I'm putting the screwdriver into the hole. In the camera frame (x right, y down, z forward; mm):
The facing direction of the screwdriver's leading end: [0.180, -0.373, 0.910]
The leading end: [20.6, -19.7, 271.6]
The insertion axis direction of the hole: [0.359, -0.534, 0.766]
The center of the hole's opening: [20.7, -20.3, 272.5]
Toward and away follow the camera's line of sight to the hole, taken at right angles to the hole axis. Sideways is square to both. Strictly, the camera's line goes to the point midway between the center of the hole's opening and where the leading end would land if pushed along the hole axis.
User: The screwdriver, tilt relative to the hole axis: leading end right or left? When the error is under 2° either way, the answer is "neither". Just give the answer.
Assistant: left
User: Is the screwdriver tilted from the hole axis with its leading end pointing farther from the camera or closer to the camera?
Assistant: farther
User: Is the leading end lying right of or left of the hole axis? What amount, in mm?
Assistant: right, 0.2 mm
